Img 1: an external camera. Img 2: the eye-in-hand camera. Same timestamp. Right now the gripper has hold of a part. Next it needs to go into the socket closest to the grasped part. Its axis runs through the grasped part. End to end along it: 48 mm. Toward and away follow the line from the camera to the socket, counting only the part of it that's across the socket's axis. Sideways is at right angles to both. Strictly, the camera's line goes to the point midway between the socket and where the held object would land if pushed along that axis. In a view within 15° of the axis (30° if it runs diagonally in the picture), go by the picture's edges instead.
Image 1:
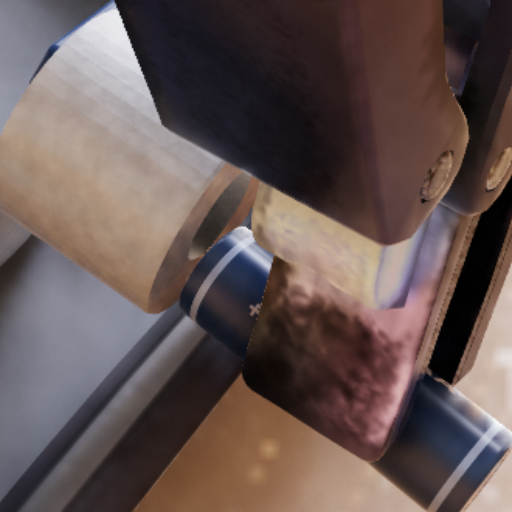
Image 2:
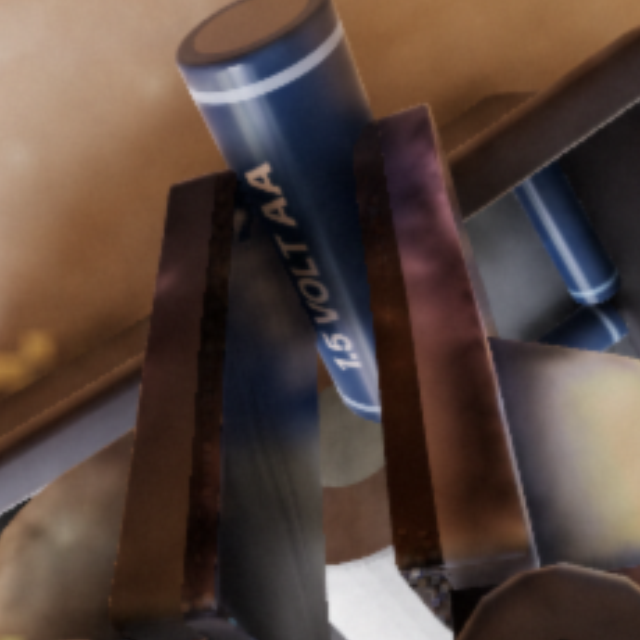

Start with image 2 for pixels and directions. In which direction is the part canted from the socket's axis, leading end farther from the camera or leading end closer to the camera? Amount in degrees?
farther, 6 degrees
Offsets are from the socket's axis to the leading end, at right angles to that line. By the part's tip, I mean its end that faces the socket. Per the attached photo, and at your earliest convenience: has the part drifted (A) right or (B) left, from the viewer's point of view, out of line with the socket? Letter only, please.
A
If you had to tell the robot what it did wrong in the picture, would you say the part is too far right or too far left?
I'd say it's too far right.
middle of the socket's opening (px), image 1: [220, 215]
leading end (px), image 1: [206, 263]
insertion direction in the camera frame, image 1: [-0.82, -0.55, 0.14]
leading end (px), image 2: [398, 377]
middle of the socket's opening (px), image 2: [349, 426]
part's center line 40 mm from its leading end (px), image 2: [278, 97]
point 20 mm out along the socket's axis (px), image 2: [267, 319]
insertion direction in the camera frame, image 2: [0.48, 0.74, 0.46]
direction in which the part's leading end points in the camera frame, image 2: [0.34, 0.77, 0.53]
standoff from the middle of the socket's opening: 3.4 mm
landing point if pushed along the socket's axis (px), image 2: [410, 394]
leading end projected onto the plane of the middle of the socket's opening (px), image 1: [186, 250]
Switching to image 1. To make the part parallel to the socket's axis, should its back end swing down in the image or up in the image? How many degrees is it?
up, 4 degrees
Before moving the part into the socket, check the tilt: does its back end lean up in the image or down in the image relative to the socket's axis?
down
